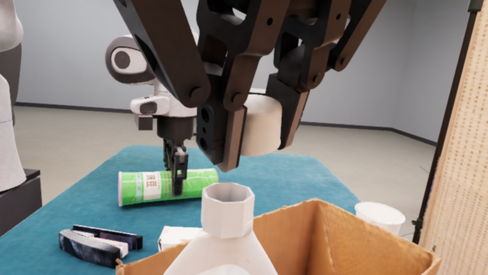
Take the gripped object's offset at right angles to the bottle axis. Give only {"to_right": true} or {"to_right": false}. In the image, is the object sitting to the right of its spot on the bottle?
{"to_right": true}
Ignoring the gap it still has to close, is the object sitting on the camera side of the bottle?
No
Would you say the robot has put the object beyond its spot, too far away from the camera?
Yes
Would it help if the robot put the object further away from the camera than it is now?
No
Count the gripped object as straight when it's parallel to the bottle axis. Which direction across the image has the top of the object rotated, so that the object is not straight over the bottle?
Left
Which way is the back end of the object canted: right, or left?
It's canted left.
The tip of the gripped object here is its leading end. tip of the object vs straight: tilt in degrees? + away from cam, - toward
+14.1°
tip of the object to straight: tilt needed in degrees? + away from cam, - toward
-14.1°
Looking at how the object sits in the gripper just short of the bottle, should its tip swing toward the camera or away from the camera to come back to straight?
Its tip should swing 14.1° toward the camera.
